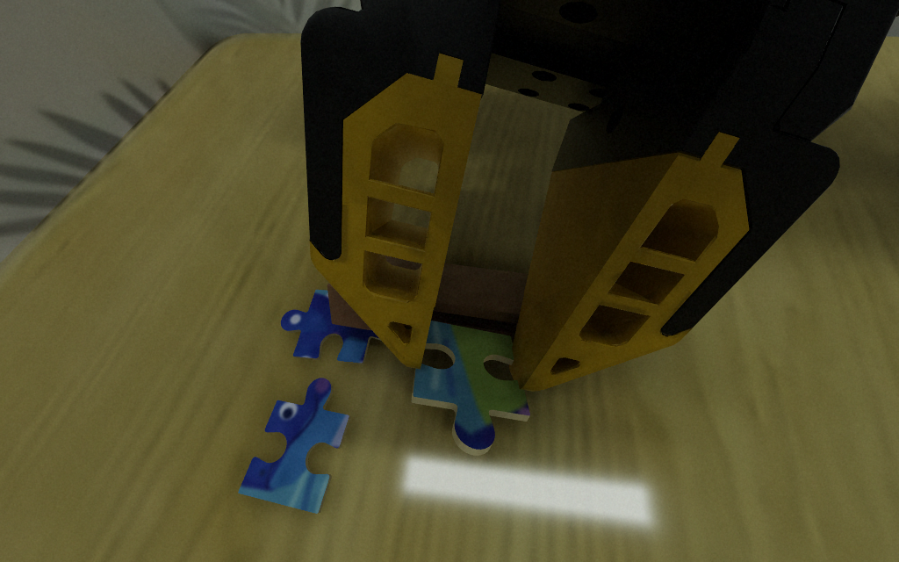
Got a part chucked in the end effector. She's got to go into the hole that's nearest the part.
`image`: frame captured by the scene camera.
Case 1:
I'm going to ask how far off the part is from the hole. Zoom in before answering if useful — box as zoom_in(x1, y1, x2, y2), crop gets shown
zoom_in(360, 240, 580, 460)
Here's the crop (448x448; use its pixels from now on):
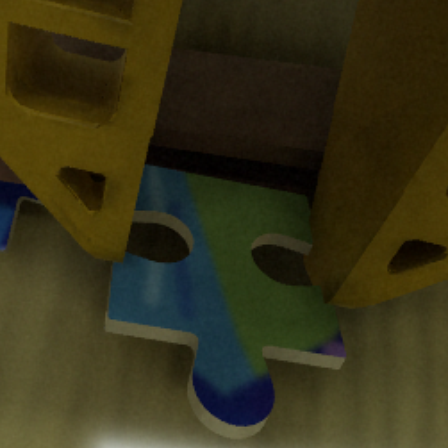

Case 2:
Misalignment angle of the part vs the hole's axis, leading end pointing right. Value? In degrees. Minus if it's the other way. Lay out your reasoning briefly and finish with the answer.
Leading end at [215, 183]
30 mm back along its center line: [227, 350]
If it were straight, that would be at [172, 334]
The difference has a component of 57.7 px right
At about 9.06 px/mm, that's 57.7 / 9.06 = 6.4 mm
Its tail end leans asin(6.4 / 30) = 12° that way, so its leading end points left
Answer: -12

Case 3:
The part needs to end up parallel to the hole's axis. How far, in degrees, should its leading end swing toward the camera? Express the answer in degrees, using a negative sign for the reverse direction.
-1

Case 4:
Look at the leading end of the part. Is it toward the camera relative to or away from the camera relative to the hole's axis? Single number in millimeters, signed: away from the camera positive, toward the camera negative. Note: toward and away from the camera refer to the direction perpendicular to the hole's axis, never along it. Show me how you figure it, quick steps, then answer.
Leading end at [215, 183], hole at [223, 166]
Gap along the axis ≈ 4.8 mm
Pushed straight in, it lands at [220, 166]
Its miss has a component of 1.0 px away from the camera
Scale that way ≈ 5.42 px/mm
Offset = 1.0 / 5.42 = 0.2 mm
Answer: 0.2

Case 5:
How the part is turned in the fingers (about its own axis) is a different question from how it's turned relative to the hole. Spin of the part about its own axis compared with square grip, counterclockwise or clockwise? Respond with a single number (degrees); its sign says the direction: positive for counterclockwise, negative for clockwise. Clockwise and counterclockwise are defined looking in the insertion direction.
0

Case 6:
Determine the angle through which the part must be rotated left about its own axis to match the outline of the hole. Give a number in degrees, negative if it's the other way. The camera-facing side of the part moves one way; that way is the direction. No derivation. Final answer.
11

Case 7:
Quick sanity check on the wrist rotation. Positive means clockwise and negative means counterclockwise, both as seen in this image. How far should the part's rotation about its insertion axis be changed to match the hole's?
-11°

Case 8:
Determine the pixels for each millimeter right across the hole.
6.5

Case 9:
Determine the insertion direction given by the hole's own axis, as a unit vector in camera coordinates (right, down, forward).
[0.20, -0.43, 0.88]

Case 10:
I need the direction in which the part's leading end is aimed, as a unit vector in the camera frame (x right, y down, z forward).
[-0.01, -0.50, 0.87]

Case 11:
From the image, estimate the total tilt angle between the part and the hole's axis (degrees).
12
